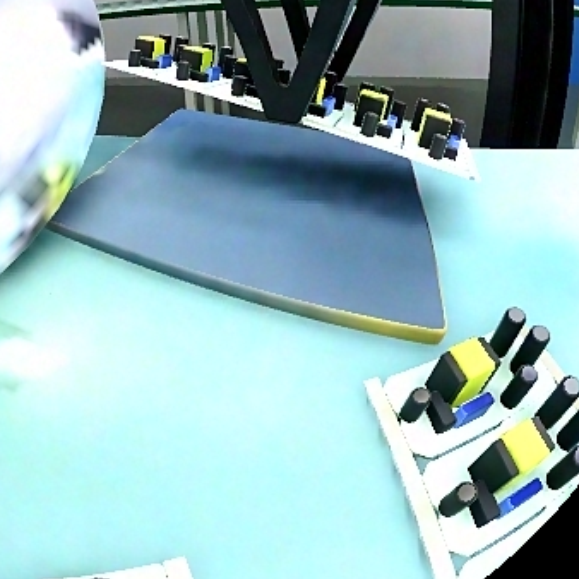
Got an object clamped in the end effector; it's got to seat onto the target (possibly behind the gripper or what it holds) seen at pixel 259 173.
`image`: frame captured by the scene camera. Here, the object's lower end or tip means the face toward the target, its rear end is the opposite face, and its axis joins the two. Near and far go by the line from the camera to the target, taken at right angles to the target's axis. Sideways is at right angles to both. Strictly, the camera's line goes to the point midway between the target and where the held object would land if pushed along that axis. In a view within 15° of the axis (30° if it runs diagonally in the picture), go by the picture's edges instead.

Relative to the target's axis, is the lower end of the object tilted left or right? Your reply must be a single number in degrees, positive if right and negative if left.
-13
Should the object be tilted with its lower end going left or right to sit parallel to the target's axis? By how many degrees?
Right, 13 degrees
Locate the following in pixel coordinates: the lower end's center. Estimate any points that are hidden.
(287, 102)
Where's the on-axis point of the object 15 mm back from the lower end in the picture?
(294, 71)
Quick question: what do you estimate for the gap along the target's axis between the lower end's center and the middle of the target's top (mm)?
35.8 mm
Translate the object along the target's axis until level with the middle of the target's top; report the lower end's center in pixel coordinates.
(287, 169)
